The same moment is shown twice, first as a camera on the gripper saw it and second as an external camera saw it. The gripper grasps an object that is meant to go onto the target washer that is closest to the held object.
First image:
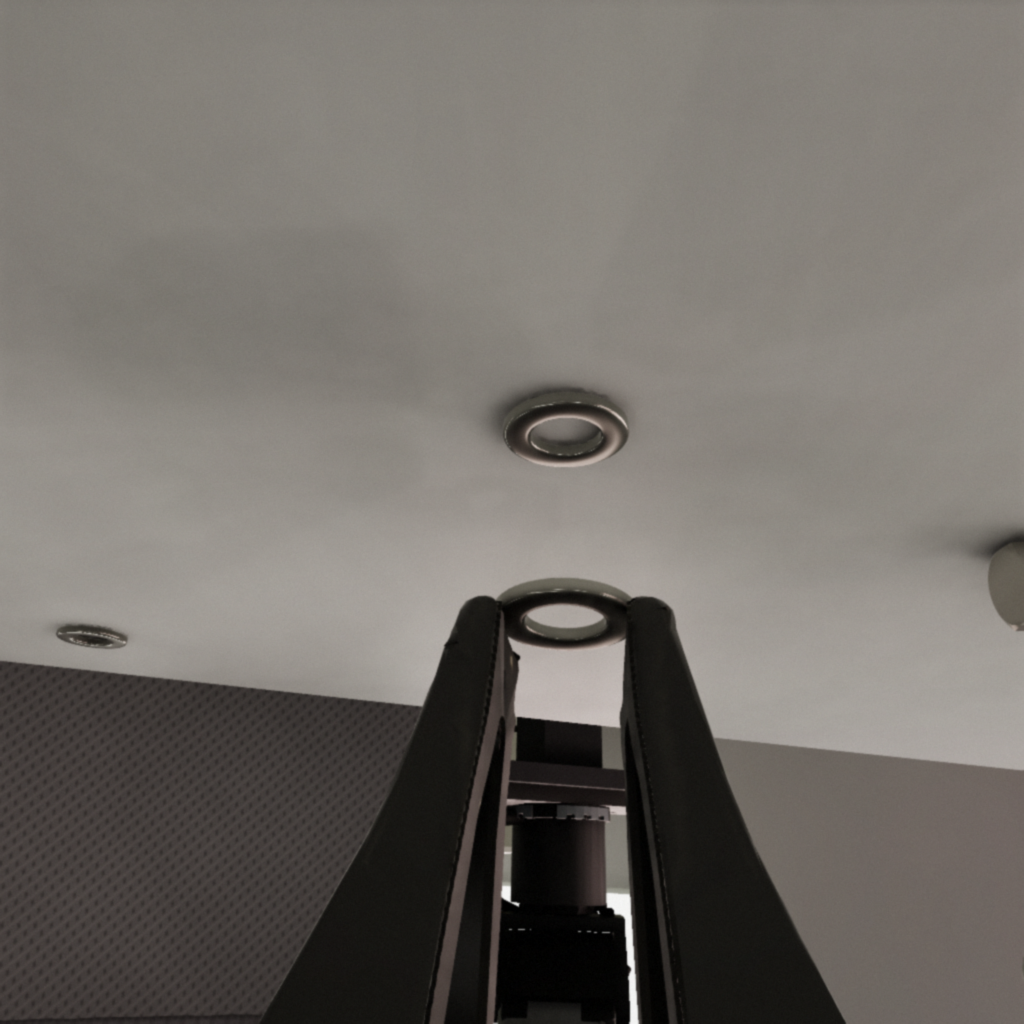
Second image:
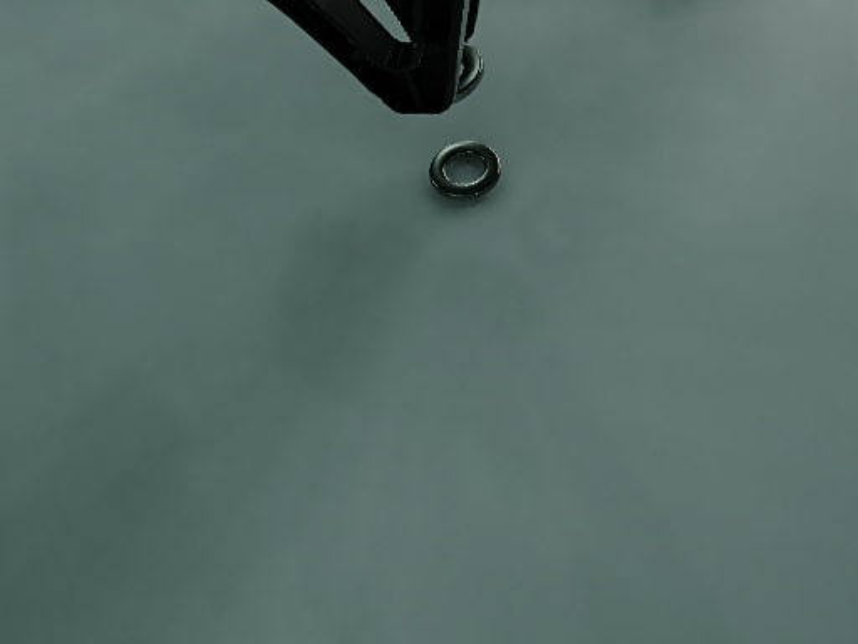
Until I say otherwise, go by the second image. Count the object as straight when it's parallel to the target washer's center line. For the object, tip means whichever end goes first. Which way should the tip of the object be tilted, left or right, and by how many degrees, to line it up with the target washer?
Left, 7.3 degrees
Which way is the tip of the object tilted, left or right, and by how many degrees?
Right, 7.3 degrees
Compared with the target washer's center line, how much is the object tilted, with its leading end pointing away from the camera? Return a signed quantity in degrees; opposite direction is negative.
-1.3
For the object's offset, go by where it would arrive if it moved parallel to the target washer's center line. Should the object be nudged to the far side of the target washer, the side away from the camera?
No
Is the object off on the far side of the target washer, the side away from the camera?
Yes
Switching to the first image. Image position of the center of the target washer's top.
(565, 438)
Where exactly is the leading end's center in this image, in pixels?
(565, 610)
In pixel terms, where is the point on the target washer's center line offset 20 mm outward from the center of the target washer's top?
(566, 558)
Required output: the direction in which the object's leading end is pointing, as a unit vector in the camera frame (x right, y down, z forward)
[0.05, -0.84, 0.54]
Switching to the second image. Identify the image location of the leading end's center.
(441, 78)
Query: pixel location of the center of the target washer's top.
(464, 167)
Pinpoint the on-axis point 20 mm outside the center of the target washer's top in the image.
(457, 108)
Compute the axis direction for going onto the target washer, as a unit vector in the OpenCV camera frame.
[0.14, 0.44, 0.89]
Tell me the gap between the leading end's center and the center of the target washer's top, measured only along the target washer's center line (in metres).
0.0288 m
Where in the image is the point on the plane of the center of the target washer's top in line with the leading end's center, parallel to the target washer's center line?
(454, 166)
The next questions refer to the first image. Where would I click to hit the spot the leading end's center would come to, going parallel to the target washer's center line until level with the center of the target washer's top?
(563, 429)
